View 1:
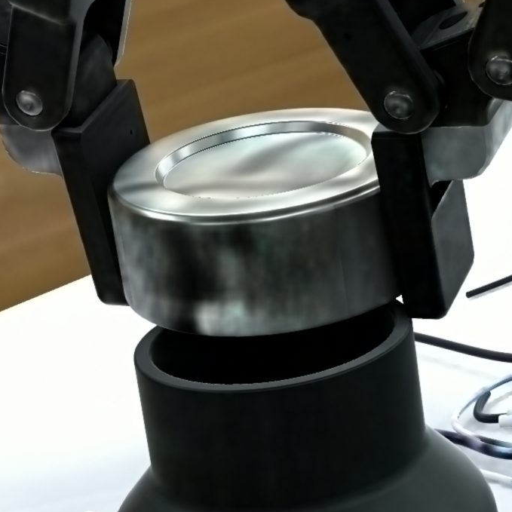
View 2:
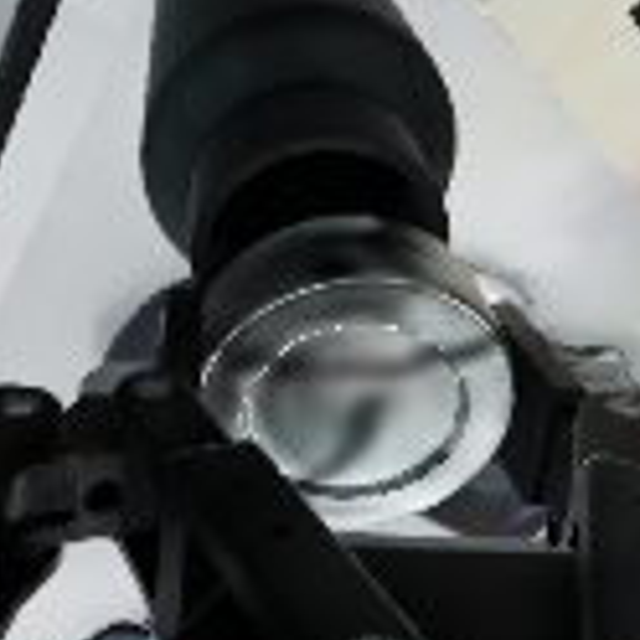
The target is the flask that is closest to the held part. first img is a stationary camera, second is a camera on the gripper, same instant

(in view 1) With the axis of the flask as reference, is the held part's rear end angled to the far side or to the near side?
Near side
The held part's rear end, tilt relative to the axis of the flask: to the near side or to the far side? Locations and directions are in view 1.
Near side
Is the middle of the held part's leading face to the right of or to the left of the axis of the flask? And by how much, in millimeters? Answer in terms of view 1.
Right, 3.0 mm
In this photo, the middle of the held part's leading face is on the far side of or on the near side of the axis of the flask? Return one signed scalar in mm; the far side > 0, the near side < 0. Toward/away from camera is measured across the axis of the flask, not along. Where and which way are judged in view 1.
17.6
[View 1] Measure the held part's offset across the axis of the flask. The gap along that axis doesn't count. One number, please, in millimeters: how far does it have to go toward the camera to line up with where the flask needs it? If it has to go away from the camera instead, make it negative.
+17.6 mm
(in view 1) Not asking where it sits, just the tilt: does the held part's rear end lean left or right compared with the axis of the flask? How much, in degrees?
0°
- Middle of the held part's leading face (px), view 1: (280, 270)
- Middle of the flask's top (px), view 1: (272, 333)
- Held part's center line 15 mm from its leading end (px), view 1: (268, 193)
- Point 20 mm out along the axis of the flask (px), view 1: (256, 224)
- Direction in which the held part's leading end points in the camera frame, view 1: [0.13, 0.93, 0.33]
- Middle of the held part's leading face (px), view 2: (338, 343)
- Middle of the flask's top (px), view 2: (319, 255)
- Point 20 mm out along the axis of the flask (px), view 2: (334, 319)
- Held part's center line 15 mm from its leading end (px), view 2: (349, 392)
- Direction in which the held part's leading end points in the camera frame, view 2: [0.01, -0.54, 0.84]
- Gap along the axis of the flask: 5.0 mm
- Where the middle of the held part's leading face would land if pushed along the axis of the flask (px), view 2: (334, 328)
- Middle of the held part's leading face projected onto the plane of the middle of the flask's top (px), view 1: (283, 296)
